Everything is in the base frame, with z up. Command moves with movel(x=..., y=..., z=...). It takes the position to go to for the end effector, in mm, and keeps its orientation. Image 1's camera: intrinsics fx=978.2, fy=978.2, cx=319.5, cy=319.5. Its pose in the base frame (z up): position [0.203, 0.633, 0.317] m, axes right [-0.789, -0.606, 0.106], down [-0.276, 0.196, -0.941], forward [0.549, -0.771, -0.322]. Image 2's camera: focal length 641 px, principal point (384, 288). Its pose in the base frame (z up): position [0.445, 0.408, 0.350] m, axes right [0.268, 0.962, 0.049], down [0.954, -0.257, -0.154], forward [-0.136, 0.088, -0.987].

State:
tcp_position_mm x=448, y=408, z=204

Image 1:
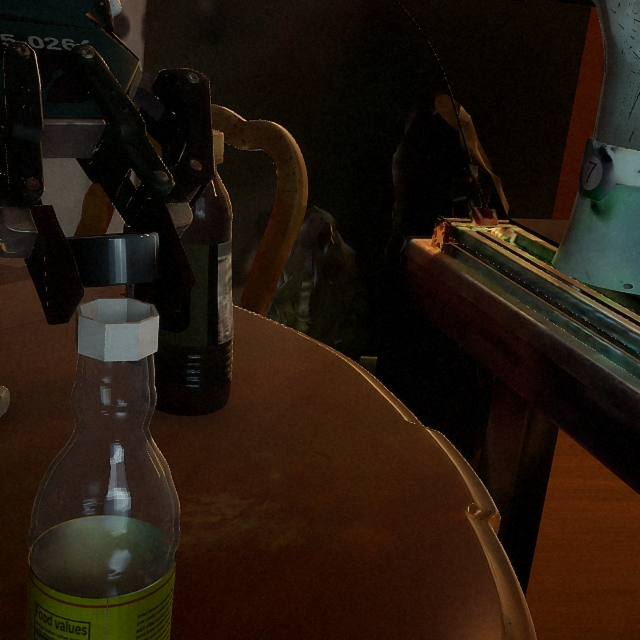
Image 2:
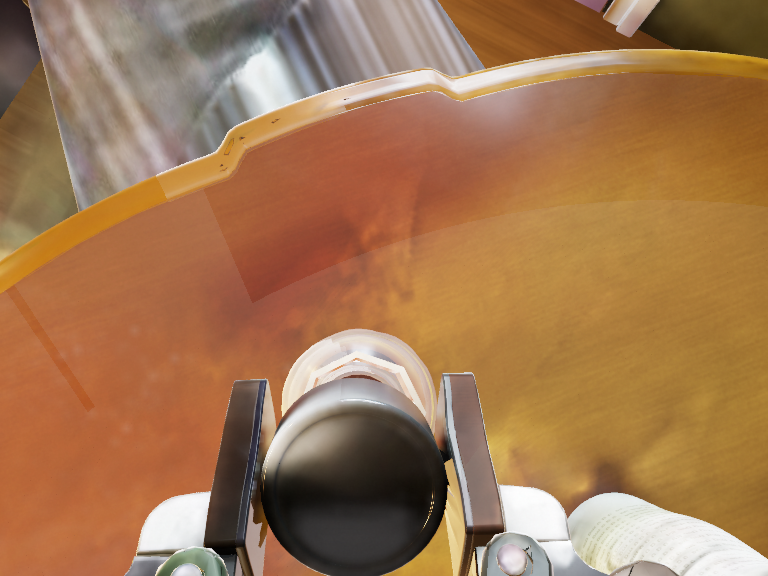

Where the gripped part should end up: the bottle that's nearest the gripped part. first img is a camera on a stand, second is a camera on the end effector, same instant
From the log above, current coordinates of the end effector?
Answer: x=448, y=408, z=204
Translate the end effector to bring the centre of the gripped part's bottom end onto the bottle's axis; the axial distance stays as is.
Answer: movel(x=441, y=411, z=204)
